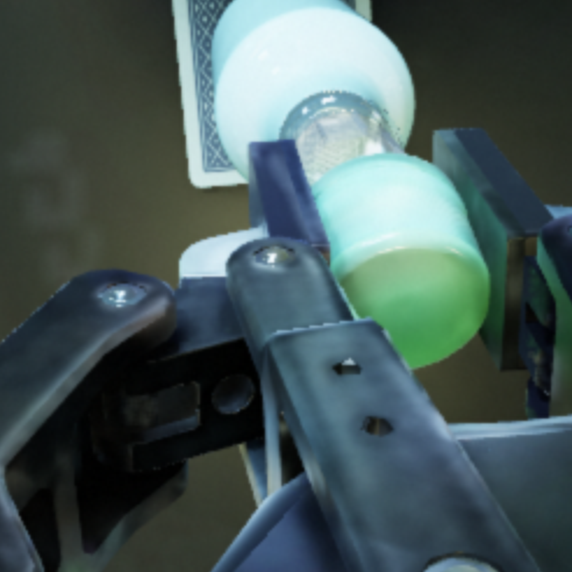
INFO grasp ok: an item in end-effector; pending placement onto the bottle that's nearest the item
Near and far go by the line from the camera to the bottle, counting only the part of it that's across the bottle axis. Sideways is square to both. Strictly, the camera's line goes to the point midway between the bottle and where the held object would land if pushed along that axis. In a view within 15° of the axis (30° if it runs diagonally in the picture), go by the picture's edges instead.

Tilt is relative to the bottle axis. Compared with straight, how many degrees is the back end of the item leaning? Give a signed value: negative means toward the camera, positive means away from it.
+16°

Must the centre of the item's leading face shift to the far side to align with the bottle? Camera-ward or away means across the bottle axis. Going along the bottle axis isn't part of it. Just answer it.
yes

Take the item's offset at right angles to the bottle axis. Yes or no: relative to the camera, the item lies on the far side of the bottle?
No

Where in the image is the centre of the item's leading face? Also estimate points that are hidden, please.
(376, 223)

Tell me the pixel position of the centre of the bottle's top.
(353, 183)

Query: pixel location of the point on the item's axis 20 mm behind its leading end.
(403, 306)

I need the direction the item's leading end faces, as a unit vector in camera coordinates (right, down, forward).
[-0.01, -0.53, 0.85]

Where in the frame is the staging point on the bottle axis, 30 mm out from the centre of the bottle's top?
(381, 236)

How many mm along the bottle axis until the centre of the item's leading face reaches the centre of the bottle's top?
28.6 mm

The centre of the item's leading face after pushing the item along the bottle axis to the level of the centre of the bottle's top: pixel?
(351, 174)

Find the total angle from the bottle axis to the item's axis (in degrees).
17°
